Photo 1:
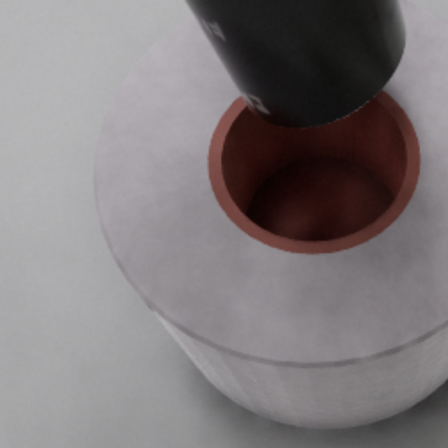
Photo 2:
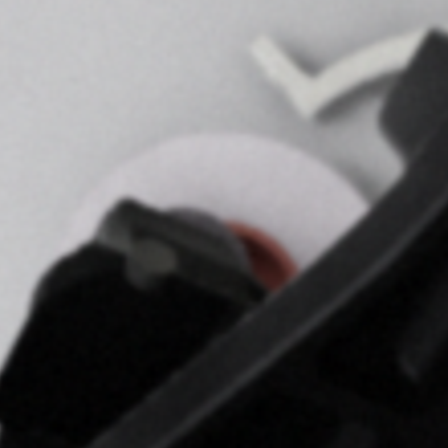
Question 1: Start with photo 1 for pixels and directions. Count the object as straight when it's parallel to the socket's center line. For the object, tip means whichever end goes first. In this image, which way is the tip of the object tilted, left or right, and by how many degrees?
Right, 16 degrees
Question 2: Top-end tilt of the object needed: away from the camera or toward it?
The top end needs tilting 6° toward the camera.
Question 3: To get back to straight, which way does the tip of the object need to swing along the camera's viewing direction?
Away from the camera
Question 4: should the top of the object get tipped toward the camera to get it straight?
yes
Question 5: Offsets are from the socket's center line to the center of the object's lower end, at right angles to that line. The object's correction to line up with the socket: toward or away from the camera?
Toward
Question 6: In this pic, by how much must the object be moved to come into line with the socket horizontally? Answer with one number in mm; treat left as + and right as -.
+3 mm
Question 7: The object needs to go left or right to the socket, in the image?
Left
